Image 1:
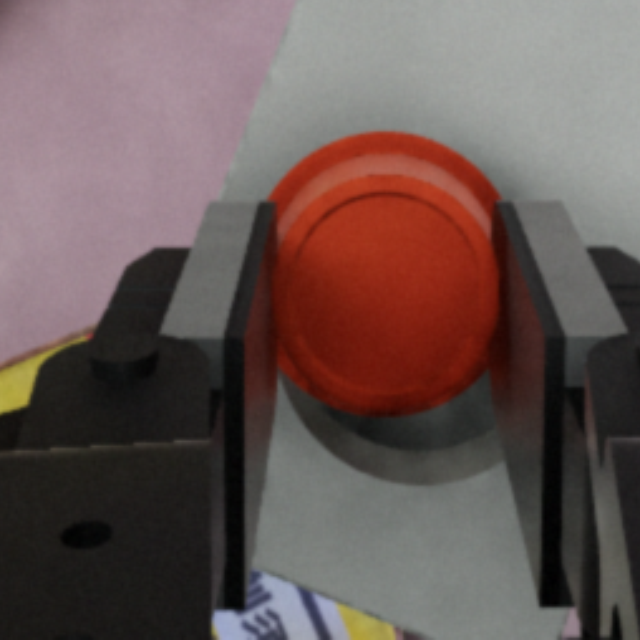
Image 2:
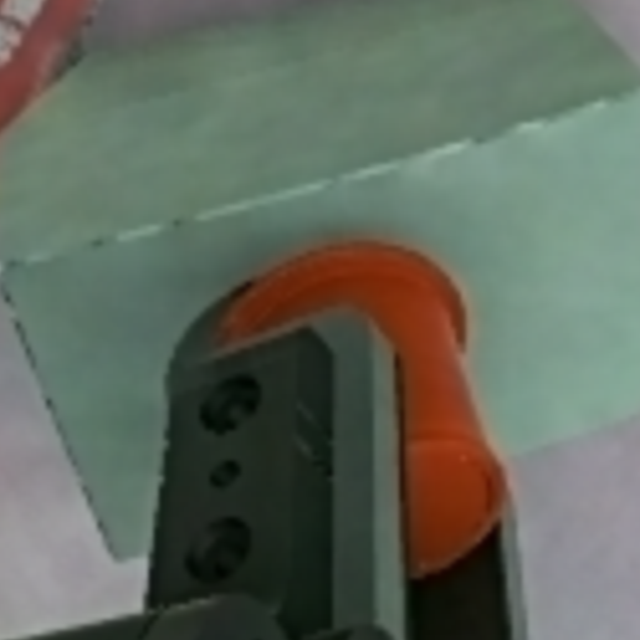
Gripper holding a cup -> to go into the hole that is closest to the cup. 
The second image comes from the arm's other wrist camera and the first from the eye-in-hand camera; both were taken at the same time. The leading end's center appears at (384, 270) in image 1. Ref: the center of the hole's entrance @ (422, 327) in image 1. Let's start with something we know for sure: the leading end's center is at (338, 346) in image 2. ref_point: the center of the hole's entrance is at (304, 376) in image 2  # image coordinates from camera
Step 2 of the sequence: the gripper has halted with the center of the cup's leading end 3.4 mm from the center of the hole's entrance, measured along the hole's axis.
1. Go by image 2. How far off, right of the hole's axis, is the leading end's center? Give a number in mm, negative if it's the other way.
5

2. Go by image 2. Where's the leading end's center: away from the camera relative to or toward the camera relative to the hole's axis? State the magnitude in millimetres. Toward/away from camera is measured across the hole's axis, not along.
toward, 6 mm

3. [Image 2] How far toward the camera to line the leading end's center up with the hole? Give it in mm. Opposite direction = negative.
-6
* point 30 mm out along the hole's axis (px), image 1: (430, 370)
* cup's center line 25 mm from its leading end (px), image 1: (385, 288)
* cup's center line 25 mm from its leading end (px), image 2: (398, 493)
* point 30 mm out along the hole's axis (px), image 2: (361, 555)
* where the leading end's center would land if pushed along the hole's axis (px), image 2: (332, 328)
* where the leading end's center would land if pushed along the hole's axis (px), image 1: (384, 268)
